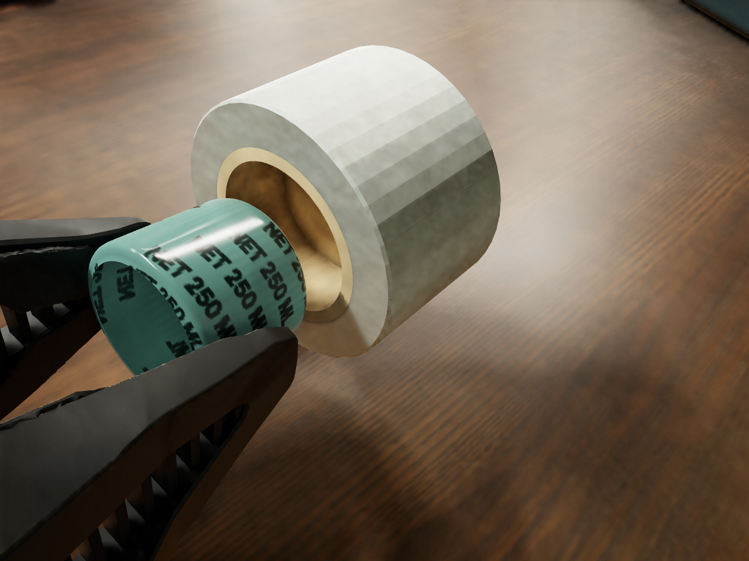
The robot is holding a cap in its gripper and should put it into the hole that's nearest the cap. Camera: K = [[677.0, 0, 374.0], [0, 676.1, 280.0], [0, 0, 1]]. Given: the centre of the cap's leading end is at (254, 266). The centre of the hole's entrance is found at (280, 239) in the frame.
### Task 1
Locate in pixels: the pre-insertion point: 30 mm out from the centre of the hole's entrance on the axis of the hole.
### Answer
(160, 311)
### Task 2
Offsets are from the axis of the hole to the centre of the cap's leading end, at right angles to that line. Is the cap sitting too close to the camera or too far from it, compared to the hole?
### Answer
Too far
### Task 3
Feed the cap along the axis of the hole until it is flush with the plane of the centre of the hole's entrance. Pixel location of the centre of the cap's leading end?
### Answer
(277, 252)
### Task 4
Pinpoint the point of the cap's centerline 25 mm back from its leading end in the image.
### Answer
(157, 322)
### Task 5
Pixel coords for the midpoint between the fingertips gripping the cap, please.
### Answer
(219, 297)
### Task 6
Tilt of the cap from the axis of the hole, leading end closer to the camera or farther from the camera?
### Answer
farther
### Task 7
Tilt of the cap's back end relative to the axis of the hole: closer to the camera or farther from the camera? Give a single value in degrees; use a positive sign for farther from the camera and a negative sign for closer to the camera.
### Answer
-7.2
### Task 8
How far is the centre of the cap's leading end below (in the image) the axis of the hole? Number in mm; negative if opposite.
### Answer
1.9
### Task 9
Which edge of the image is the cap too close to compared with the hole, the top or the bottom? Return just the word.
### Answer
bottom
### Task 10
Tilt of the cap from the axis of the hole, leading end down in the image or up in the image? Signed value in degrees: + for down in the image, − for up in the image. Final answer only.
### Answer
1.2
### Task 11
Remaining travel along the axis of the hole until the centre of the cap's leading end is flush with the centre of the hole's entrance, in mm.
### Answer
6.5 mm
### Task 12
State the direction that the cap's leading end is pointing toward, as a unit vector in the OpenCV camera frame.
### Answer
[0.58, -0.43, 0.69]
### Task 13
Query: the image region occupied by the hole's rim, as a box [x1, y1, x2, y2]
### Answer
[225, 161, 342, 310]
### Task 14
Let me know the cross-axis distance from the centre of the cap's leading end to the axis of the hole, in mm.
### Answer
4.4 mm
